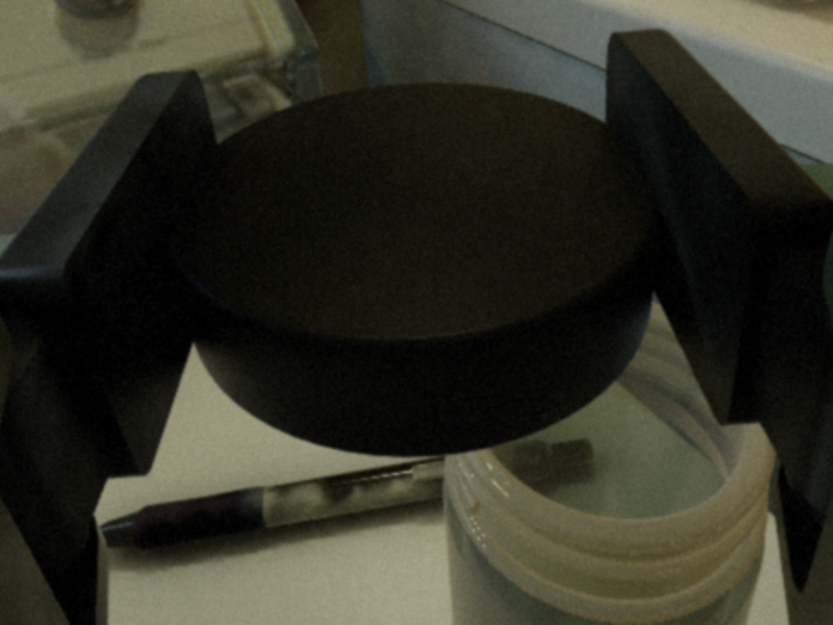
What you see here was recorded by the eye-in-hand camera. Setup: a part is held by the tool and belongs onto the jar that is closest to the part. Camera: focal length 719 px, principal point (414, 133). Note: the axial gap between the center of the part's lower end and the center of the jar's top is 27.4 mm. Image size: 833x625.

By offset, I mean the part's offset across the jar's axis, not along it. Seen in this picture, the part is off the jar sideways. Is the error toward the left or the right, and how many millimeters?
Toward the left, 23.2 mm

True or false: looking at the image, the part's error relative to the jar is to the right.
False

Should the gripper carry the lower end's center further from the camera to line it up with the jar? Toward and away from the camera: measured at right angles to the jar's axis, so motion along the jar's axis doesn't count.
Yes

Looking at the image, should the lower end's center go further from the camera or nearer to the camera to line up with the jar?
Further

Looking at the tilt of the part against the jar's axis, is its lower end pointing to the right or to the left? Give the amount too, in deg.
1° left
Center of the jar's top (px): (604, 390)
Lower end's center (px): (417, 271)
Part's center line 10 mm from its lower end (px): (412, 198)
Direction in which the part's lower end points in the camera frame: [0.06, 0.88, 0.47]
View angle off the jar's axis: 43°
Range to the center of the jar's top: 11.0 cm
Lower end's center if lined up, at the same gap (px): (615, 229)
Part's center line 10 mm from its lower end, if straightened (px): (411, 198)
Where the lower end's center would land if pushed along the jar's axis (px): (432, 432)
